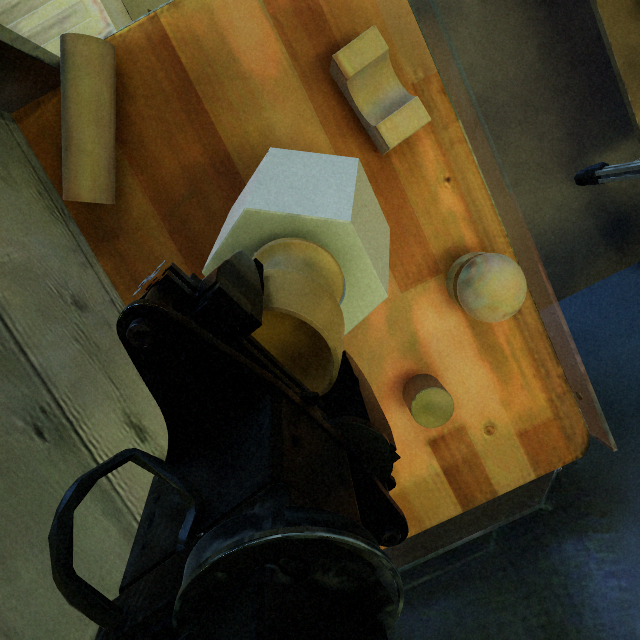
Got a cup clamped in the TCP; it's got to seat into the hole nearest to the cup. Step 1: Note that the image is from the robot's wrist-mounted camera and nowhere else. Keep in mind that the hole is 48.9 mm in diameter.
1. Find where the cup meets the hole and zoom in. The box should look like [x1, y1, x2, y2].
[190, 170, 460, 440]
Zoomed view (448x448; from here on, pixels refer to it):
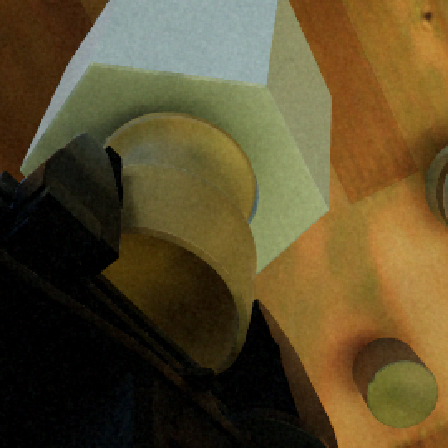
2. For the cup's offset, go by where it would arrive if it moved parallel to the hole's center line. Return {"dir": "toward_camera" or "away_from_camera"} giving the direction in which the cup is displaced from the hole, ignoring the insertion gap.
{"dir": "toward_camera"}
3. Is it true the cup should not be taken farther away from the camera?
No
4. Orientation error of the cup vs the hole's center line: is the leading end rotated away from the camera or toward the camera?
away
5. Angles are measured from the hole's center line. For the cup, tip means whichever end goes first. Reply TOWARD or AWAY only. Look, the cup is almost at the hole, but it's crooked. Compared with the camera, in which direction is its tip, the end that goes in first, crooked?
AWAY
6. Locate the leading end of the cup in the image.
(175, 185)
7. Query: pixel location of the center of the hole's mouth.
(172, 191)
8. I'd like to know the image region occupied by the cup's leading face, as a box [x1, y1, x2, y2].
[95, 111, 255, 251]
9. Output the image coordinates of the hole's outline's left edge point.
(88, 170)
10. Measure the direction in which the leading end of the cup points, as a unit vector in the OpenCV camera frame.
[0.10, -0.56, 0.82]
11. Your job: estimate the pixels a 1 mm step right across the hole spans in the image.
3.5
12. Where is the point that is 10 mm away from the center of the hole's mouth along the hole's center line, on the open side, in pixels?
(167, 214)
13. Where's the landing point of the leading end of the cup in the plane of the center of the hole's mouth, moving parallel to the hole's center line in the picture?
(181, 160)
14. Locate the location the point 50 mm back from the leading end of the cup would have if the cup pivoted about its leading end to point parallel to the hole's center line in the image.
(141, 329)
